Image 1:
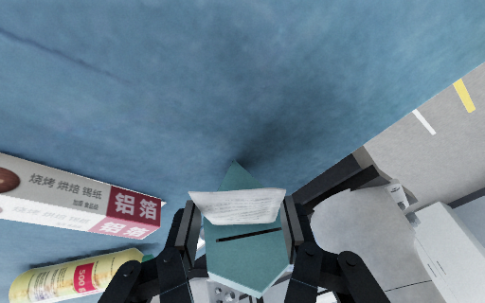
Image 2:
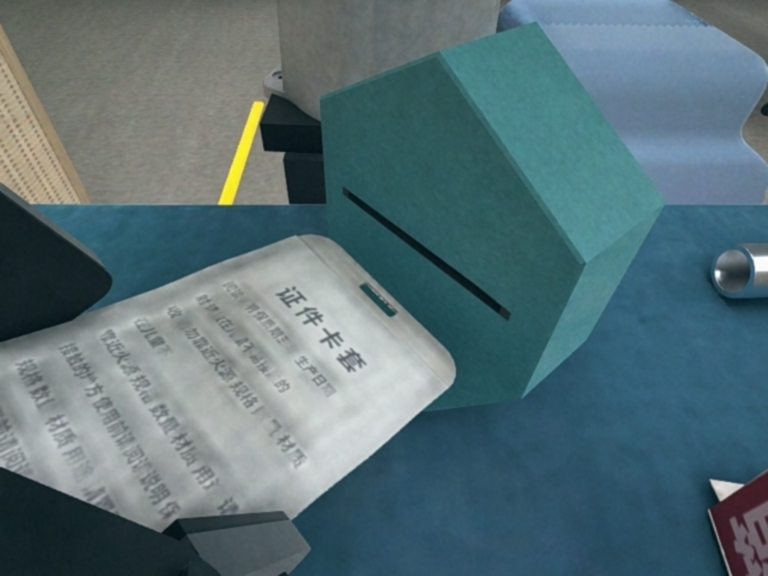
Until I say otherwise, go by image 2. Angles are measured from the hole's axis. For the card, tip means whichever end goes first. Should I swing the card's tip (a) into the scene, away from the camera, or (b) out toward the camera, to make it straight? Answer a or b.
b

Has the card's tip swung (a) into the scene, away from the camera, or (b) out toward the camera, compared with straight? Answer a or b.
a

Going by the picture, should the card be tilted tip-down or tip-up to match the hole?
tip-up

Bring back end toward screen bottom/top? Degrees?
Toward screen bottom, 2°

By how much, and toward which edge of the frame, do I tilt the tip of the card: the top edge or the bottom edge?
2° toward the top edge

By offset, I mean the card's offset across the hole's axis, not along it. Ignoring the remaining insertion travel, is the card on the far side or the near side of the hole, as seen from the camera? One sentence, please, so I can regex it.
It is on the far side.

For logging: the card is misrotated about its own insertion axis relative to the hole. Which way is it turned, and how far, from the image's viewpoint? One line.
clockwise 9 degrees

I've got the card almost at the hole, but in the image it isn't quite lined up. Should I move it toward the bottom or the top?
top

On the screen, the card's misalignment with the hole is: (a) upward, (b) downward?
(b) downward
